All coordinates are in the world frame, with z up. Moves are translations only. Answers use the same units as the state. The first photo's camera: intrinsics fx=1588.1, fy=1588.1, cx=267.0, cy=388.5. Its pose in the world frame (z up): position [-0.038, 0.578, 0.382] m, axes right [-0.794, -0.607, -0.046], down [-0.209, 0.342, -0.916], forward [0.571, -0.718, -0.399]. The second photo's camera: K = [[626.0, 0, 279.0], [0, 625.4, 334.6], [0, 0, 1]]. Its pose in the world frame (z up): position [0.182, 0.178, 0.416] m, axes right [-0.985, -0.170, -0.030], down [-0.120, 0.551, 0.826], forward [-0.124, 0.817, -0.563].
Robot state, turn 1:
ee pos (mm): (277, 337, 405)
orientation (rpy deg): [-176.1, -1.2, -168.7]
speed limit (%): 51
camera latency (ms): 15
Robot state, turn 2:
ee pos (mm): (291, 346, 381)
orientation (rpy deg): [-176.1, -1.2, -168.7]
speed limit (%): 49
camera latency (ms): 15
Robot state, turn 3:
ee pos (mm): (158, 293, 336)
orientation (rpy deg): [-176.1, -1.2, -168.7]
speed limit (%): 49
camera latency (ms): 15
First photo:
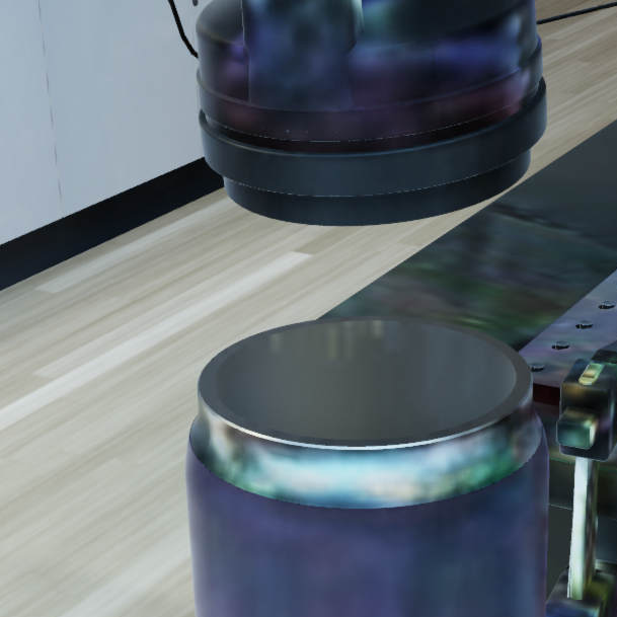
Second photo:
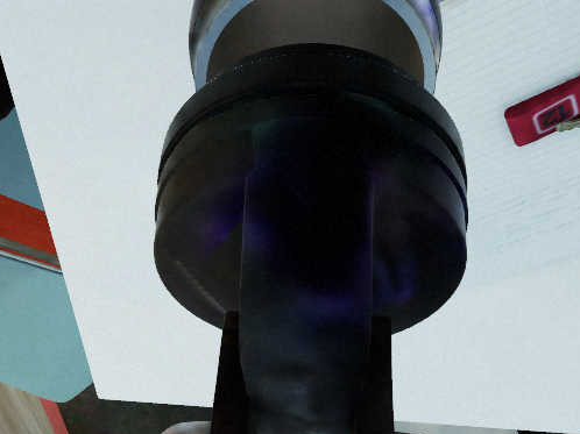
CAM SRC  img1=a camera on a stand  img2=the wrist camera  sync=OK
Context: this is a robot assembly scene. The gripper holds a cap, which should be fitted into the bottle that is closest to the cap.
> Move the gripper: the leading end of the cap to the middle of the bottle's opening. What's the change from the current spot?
(-3, 12, -47)
